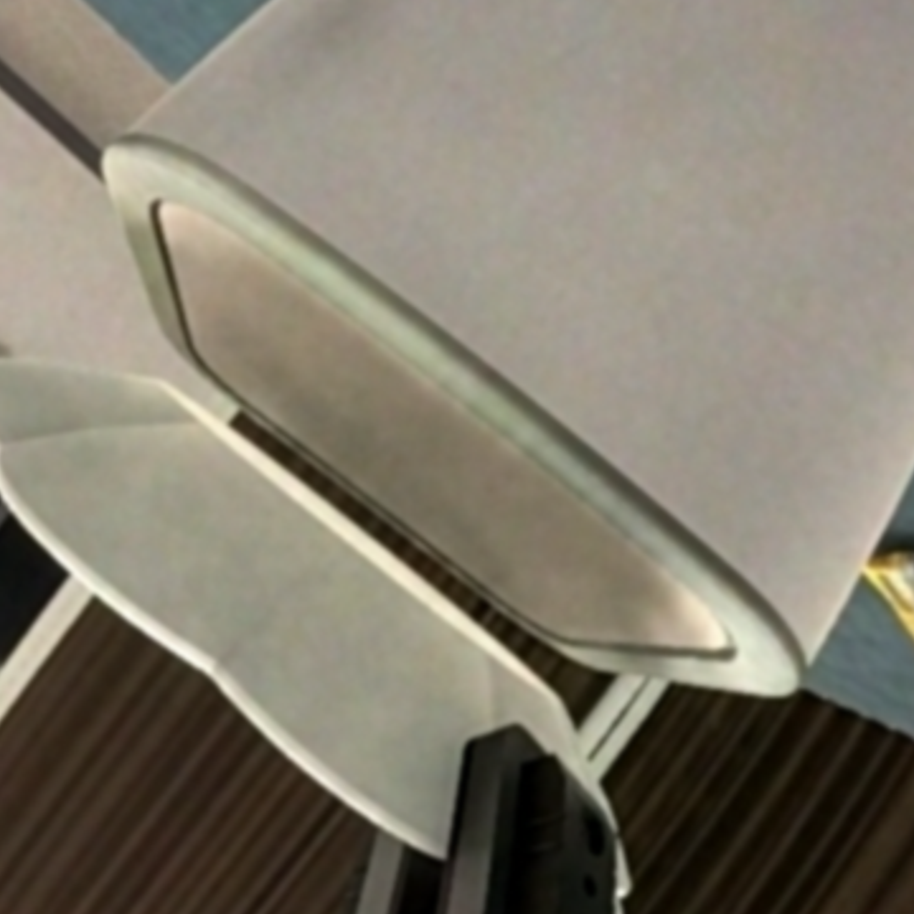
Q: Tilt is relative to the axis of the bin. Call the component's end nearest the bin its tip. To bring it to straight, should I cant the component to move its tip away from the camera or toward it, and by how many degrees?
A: Tip away from the camera, 8.7°
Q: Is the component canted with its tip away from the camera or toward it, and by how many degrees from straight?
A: Tip toward the camera, 8.7°
